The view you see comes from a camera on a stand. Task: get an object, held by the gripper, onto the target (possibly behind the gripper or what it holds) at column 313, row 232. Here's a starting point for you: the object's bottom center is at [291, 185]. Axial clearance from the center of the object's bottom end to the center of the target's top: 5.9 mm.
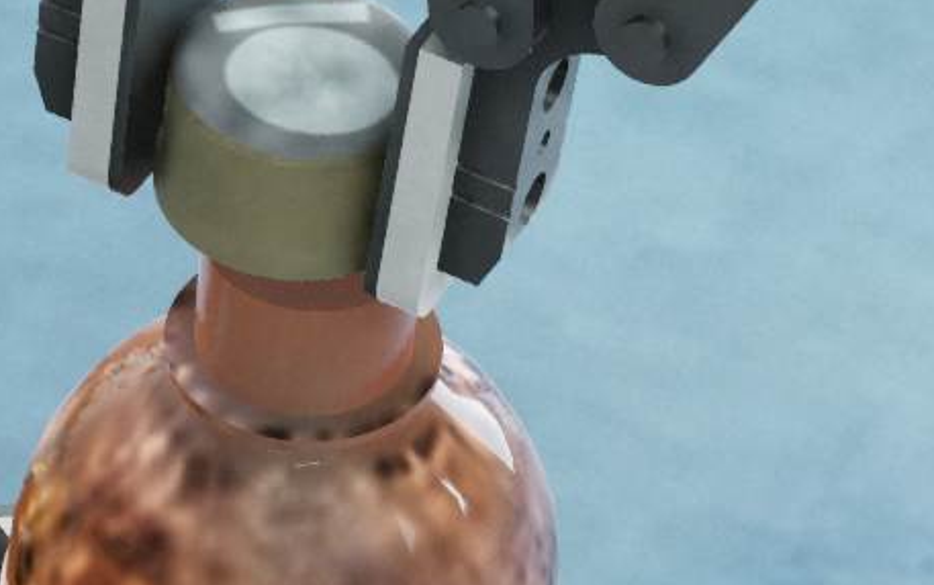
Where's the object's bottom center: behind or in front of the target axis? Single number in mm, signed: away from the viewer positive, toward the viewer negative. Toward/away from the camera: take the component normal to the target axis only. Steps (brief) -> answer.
Bottom at [291, 185], target at [313, 232]
Gap along the axis ≈ 5.9 mm
Pushed straight on, it lands at [288, 223]
Its miss has a component of 7.1 px away from the viewer
Scale that way ≈ 6.18 px/mm
Offset = 7.1 / 6.18 = 1.1 mm
Answer: +1.1
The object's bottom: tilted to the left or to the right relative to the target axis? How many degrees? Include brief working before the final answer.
Bottom at [291, 185]
10 mm back along its center line: [298, 119]
If it were straight, that would be at [296, 119]
The difference has a component of 2.0 px to the right
At about 9.11 px/mm, that's 2.0 / 9.11 = 0.2 mm
Its top leans asin(0.2 / 10) = 1° that way, so its bottom points to the left
Answer: 1 deg left
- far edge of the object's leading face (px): [298, 93]
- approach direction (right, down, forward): [-0.09, 0.72, 0.68]
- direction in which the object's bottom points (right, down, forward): [-0.11, 0.73, 0.68]
